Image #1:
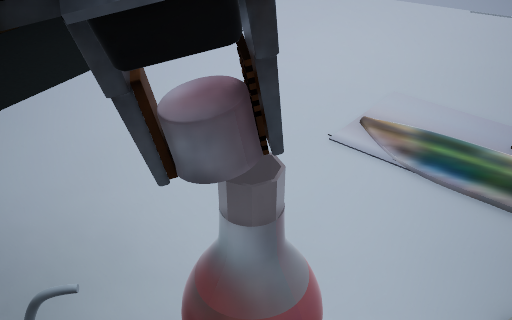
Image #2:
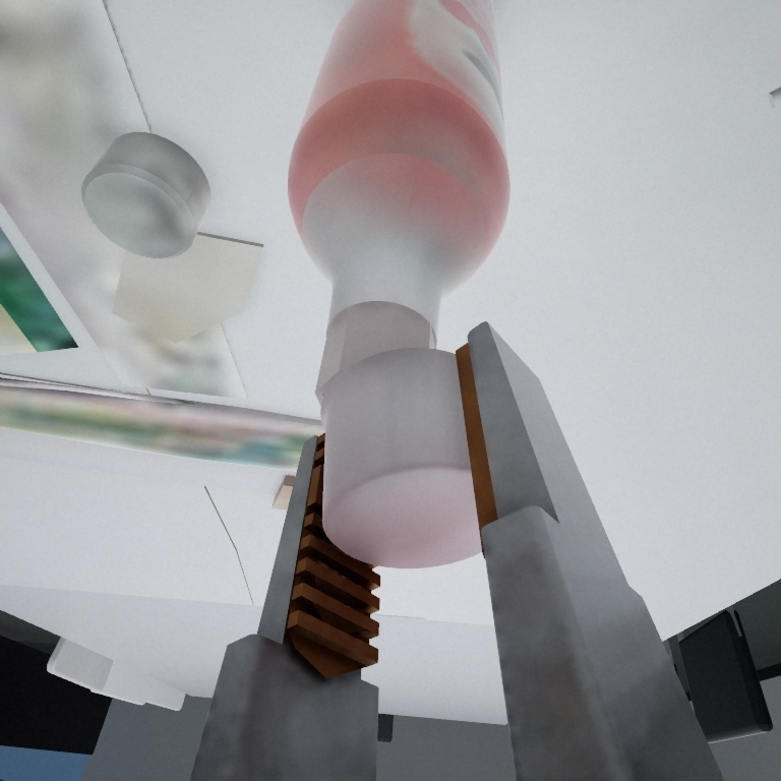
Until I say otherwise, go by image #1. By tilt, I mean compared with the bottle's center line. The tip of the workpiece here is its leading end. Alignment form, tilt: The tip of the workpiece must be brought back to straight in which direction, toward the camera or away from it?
The tip must be brought back 1.7° toward the camera.

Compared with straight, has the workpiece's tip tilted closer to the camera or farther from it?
Farther from the camera.

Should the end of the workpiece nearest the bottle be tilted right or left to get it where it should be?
left

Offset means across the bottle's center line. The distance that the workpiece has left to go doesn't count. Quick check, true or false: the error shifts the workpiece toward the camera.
True

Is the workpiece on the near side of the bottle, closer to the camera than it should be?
Yes

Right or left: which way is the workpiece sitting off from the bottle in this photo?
left
